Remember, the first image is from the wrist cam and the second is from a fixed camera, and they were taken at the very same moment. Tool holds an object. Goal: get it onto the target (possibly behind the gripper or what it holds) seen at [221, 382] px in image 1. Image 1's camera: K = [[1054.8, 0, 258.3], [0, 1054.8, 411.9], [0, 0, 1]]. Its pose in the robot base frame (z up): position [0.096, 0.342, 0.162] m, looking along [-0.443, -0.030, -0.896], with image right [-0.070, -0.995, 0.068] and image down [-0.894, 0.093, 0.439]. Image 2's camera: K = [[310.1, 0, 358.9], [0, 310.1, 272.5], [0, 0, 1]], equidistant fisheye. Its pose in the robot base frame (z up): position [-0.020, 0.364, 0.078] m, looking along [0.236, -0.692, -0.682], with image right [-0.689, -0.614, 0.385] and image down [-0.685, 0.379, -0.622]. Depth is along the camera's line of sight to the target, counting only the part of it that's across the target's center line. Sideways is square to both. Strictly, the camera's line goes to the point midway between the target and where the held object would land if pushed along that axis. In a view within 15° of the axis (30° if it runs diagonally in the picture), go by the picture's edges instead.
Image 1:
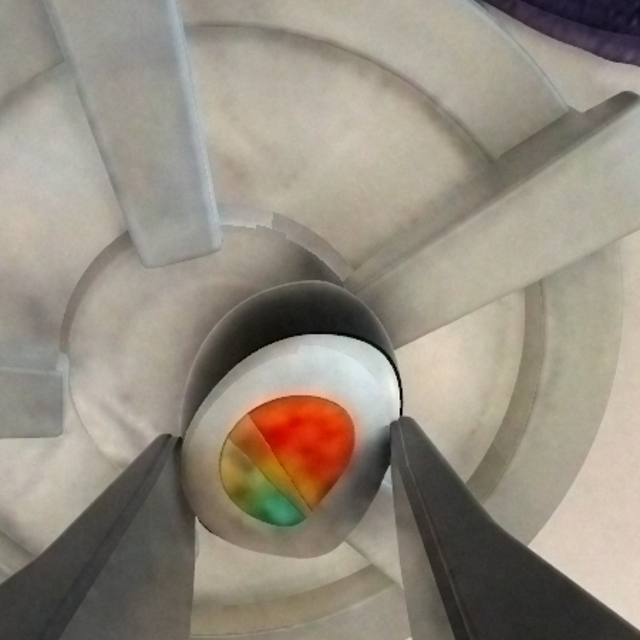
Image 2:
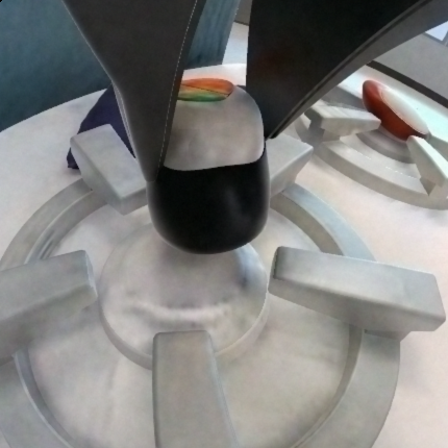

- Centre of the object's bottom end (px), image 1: (287, 392)
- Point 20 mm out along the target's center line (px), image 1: (227, 442)
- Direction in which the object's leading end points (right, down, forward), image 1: [-0.03, -0.36, 0.93]
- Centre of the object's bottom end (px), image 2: (207, 208)
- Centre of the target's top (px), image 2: (181, 266)
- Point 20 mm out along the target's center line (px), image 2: (179, 205)
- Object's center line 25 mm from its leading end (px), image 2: (212, 111)
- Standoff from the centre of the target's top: 13.2 mm
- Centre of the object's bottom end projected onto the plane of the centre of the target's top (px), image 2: (205, 245)
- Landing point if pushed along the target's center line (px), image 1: (280, 356)
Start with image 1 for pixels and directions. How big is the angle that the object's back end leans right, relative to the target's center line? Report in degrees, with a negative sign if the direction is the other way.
-1
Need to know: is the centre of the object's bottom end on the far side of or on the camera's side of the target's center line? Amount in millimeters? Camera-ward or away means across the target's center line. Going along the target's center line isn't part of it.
Camera's side, 2.9 mm
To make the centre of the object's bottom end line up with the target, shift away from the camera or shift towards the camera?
Away
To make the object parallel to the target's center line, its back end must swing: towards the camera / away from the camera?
Away
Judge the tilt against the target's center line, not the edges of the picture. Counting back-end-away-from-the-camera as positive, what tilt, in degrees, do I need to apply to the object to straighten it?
5 degrees
